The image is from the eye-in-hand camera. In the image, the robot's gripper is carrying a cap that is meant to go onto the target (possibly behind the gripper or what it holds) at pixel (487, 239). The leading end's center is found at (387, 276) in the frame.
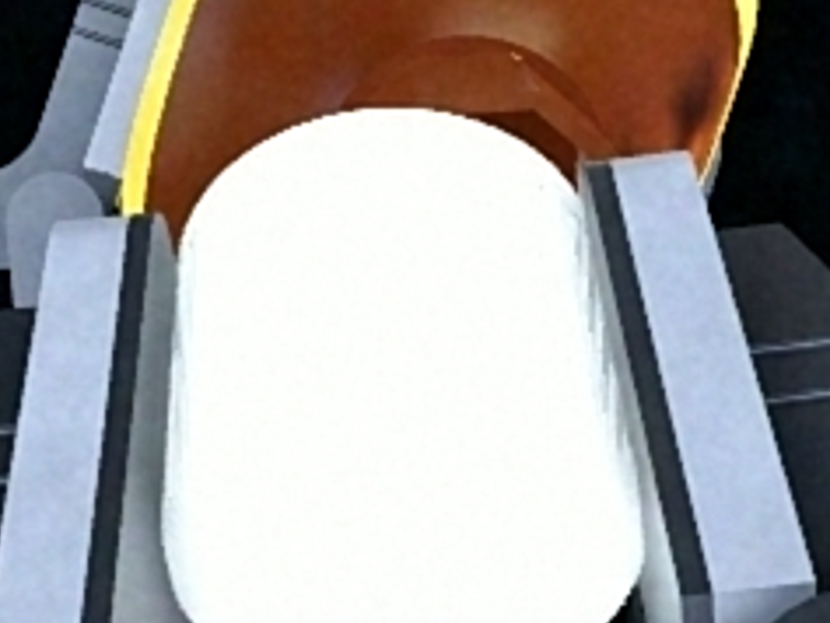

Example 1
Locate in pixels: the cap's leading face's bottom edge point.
(381, 427)
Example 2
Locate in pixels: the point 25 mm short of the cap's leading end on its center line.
(406, 556)
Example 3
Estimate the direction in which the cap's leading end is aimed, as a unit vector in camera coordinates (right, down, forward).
[-0.02, -0.57, 0.82]
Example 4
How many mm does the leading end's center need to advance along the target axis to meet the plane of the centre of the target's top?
Can't tell exactly when looking along the axis: probably 6 to 22 mm. A look from the side would help.
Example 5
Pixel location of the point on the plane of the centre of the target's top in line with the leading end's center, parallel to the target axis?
(382, 241)
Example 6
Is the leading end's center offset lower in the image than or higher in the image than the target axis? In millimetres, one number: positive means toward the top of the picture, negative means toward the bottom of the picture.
-0.2
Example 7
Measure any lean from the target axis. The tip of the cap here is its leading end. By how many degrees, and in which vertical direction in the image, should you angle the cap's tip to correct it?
27° down
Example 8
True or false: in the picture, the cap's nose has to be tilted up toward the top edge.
False
